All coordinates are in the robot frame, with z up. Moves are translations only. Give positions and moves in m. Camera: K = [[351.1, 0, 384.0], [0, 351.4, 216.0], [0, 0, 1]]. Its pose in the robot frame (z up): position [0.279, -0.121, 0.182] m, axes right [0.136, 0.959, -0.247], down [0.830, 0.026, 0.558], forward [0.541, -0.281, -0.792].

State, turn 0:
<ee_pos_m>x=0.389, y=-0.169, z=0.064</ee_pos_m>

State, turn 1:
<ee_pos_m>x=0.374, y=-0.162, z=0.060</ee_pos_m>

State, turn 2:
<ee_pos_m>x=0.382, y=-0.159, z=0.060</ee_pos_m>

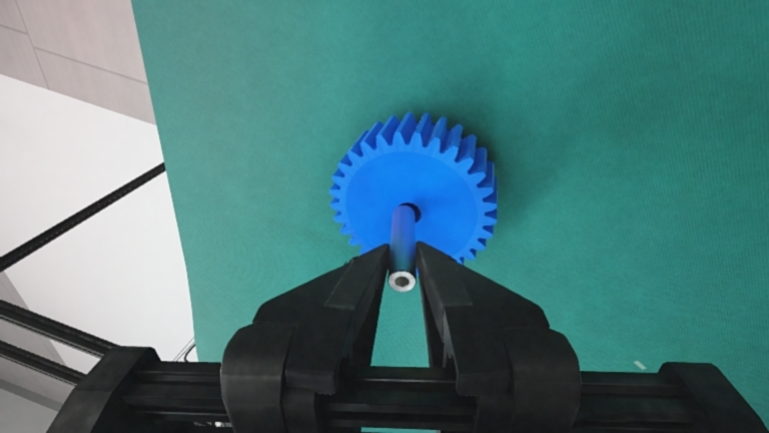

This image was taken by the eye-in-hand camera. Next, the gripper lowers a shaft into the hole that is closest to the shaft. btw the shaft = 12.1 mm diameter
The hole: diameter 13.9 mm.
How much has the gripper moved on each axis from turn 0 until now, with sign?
x=-0.007, y=0.010, z=-0.004
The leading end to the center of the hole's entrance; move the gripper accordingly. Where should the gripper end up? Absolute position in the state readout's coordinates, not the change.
x=0.388, y=-0.159, z=0.051
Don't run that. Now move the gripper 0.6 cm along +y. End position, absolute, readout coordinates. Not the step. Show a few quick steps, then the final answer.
Now at x=0.382, y=-0.159, z=0.060
Move by x=0.000, y=0.006, z=0.000
x: 0.382 + 0.000 = 0.382
y: -0.159 + 0.006 = -0.153
z: 0.060 + 0.000 = 0.060
So: x=0.382, y=-0.153, z=0.060
